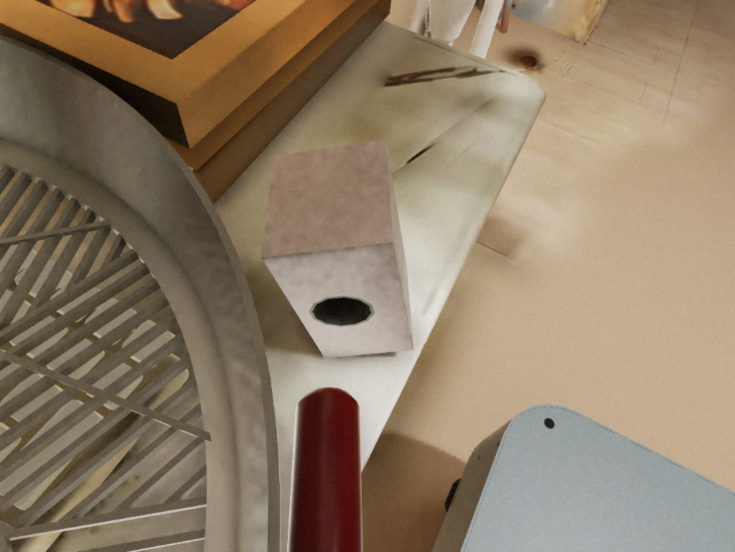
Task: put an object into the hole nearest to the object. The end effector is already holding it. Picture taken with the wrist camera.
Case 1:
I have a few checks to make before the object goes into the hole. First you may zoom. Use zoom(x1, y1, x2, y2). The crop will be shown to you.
zoom(140, 212, 480, 552)
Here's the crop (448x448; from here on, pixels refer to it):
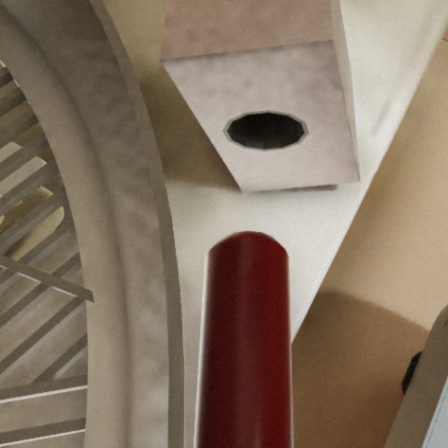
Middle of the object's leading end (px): (247, 241)
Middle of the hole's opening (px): (266, 132)
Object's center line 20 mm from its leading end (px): (246, 323)
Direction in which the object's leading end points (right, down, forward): [-0.03, -0.81, 0.58]
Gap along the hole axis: 30.5 mm
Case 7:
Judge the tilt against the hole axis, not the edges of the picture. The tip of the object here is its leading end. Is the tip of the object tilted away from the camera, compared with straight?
Yes
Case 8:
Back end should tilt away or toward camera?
away
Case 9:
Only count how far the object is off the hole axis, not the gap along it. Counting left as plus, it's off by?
4.5 mm
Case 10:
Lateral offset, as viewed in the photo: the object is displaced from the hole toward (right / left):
Left
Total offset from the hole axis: 4.7 mm
